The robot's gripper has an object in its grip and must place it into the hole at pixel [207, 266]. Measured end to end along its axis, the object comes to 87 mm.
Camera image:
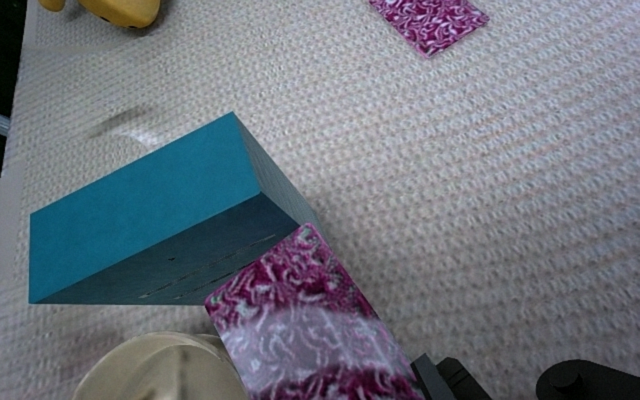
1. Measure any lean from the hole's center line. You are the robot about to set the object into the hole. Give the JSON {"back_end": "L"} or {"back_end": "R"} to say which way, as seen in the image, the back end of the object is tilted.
{"back_end": "R"}
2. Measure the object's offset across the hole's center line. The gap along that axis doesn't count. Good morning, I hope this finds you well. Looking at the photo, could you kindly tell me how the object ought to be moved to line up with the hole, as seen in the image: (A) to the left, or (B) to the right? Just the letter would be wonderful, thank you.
A
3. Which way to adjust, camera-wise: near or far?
Far.
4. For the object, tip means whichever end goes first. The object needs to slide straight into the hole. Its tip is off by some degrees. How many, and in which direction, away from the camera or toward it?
4 degrees, away from the camera.
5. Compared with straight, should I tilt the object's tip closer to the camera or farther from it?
Closer to the camera.
